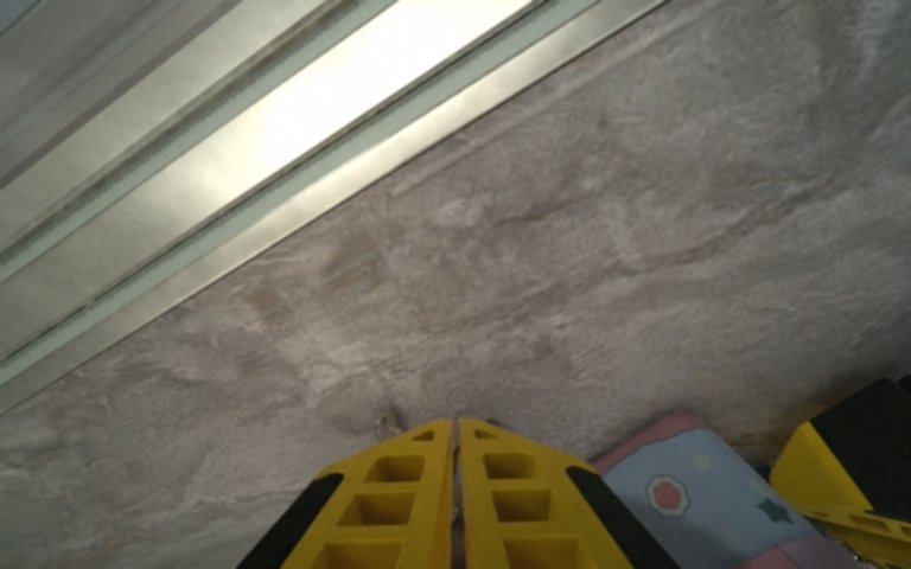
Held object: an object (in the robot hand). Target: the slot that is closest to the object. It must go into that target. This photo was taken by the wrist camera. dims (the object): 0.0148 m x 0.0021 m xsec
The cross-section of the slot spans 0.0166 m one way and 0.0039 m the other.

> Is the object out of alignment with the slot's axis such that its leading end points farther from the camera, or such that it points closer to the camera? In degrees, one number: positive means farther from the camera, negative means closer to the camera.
-0.9
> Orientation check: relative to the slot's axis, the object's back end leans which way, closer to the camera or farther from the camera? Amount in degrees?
Farther, 0.9 deg
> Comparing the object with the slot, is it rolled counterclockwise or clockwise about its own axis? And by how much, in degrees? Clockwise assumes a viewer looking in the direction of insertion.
Clockwise, 11.7 deg
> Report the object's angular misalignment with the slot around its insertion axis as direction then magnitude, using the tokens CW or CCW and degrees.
CW 11.7
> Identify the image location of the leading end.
(452, 518)
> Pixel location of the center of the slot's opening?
(449, 522)
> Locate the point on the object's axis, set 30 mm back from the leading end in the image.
(459, 450)
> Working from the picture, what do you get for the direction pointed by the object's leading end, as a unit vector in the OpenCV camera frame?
[-0.07, 0.94, 0.33]
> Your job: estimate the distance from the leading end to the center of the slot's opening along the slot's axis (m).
0.0029 m
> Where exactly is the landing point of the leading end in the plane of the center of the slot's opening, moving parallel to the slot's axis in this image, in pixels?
(451, 524)
